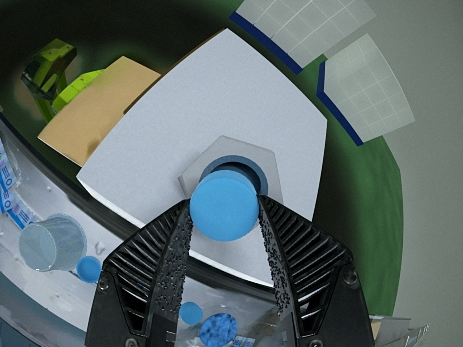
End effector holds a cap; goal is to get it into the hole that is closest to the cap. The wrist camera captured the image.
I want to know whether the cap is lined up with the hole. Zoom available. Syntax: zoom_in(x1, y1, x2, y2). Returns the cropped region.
zoom_in(170, 120, 290, 240)
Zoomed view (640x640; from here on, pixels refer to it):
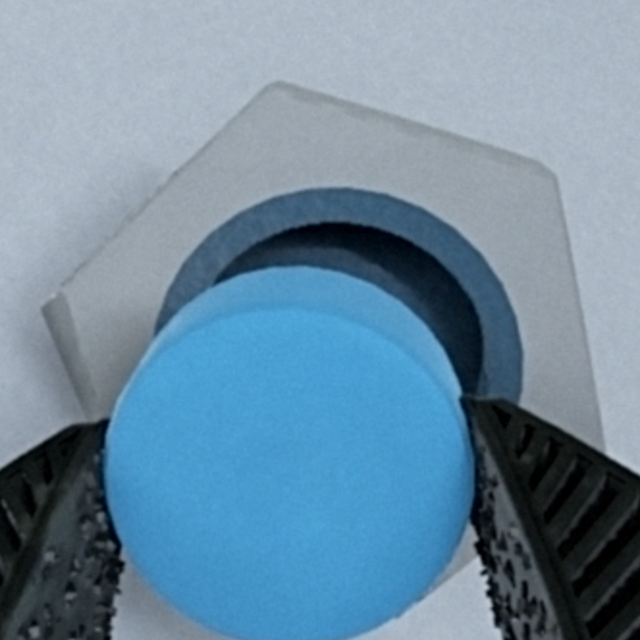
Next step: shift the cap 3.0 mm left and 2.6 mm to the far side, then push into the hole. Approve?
No. That move goes the wrong way. Tilt the cap's tail end 4.0° to the far side, pivoting on its leading end. Move the cap 3.0 mm right and 2.6 mm to the far side. Then push it straight in.
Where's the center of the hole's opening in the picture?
[336, 374]
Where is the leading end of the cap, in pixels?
[296, 433]
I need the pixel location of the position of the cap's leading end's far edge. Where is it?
[267, 583]
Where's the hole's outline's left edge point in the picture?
[185, 343]
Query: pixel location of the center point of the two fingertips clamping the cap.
[293, 427]
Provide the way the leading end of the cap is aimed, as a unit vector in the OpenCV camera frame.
[0.03, -0.16, 0.99]
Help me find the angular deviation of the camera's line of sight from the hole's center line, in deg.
18.3
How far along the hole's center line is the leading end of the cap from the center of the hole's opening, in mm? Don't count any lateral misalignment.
28.9 mm
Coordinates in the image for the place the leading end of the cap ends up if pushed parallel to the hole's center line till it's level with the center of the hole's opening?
[316, 350]
